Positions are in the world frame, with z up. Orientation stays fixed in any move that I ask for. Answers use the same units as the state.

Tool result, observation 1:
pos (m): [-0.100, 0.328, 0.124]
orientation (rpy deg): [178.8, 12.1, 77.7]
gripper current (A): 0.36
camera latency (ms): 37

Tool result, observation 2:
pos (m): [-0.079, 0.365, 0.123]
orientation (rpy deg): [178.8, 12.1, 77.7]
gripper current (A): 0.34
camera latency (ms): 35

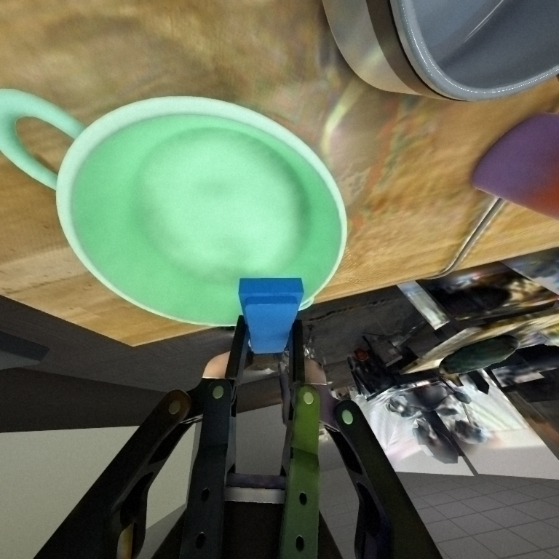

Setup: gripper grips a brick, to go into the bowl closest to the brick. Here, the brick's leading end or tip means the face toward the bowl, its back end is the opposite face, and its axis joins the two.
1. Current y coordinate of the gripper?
0.365 m
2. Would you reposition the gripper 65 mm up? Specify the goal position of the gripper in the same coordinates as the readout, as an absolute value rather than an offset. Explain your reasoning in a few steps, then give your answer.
Now at [-0.079, 0.365, 0.123]
Move by [0.000, 0.000, 0.065]
x: -0.079 + 0.000 = -0.079
y: 0.365 + 0.000 = 0.365
z: 0.123 + 0.065 = 0.188
Answer: [-0.079, 0.365, 0.188]
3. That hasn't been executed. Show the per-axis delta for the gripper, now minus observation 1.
[0.021, 0.037, -0.001]
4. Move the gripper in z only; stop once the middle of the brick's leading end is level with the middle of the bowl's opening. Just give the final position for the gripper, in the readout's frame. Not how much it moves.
[-0.079, 0.365, 0.103]
